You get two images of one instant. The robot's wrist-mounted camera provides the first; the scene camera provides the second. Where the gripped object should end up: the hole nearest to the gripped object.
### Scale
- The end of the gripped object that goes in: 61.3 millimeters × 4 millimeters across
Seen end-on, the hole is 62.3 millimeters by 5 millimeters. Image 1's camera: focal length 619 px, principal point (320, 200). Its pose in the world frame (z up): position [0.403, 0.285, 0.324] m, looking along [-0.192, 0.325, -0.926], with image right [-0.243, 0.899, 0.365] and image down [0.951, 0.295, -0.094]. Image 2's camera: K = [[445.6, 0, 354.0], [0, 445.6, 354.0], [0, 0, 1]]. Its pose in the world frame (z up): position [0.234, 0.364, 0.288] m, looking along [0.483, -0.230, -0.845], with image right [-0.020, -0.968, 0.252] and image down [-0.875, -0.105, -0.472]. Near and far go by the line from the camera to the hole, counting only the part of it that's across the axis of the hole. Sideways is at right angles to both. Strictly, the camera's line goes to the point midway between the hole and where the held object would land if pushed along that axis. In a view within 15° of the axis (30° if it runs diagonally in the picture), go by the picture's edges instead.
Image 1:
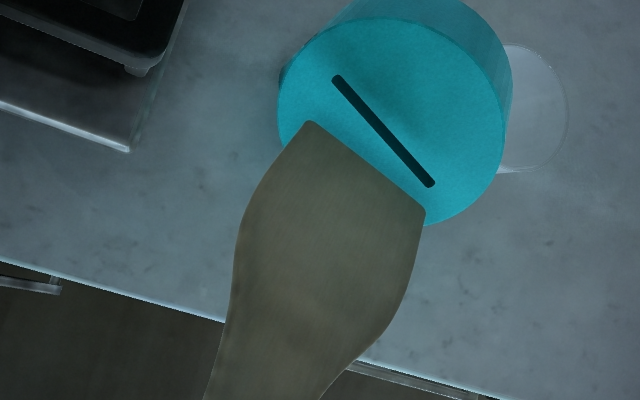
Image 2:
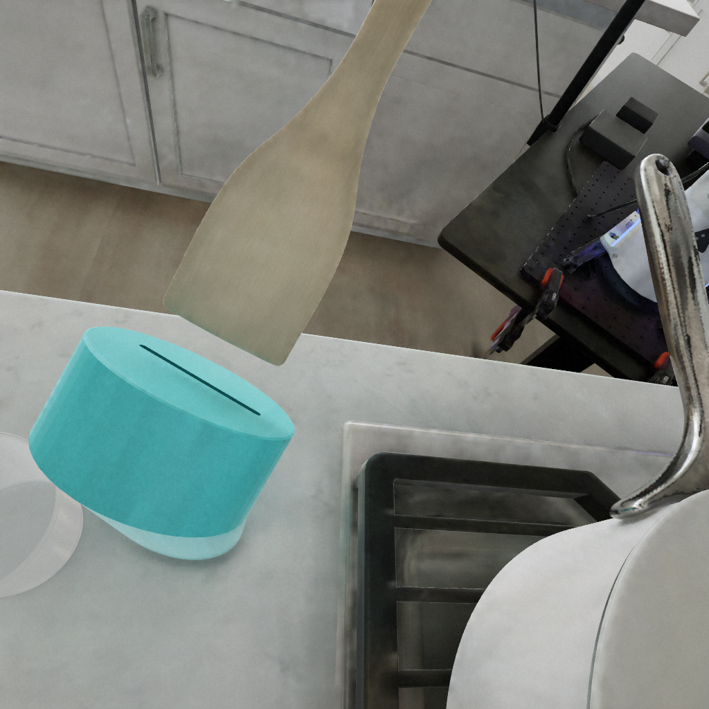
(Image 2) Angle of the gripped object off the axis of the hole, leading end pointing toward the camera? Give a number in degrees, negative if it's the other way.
0
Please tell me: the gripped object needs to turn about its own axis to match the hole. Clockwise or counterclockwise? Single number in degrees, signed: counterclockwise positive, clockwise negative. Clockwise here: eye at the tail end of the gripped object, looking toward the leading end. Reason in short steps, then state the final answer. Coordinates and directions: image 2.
Across its leading end, its midline runs from (165, 309) to (274, 367)
Matched to the hole, that would run from (169, 309) to (272, 368)
So it's rolled about 10° counterclockwise
=> -10
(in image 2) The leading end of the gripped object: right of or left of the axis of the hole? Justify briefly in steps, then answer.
Leading end at (221, 338), hole at (200, 379)
Gap along the axis ≈ 19.8 mm
Pushed straight in, it lands at (199, 376)
Its miss has a component of 1.7 px left
Scale that way ≈ 2.32 px/mm
Offset = 1.7 / 2.32 = 0.7 mm
=> Left
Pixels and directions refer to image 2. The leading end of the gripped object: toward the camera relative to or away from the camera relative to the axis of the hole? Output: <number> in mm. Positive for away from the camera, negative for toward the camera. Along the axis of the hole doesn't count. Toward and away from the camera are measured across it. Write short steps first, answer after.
Image 2: leading end at (221, 338), hole at (200, 379)
Image 1: leading end at (368, 164), hole at (384, 132)
Let g be the gap along the axis, d the offset away from image 2's camera, and s the offset to the right in image 2
s ≈ -0.7 mm
In image 2 it looks 20.3 mm out along the axis: 0.97 g + 0.25 d = 20.3
In image 1 it looks 14.0 mm out along the axis: 0.49 g + 0.87 d - 0.09 s = 14.0
Solving: g = 19.7 mm, d = 5.0 mm
=> 5.0
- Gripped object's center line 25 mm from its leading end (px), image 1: (351, 198)
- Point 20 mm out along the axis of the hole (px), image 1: (372, 155)
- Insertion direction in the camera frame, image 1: [0.31, -0.53, 0.79]
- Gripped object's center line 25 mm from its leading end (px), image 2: (247, 290)
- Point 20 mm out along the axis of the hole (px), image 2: (222, 340)
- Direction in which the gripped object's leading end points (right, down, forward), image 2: [-0.49, 0.87, 0.04]
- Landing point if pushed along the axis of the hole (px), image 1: (380, 142)
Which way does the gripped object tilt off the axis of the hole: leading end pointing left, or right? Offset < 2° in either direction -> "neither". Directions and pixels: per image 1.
neither
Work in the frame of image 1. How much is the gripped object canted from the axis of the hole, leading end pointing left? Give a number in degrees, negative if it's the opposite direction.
1
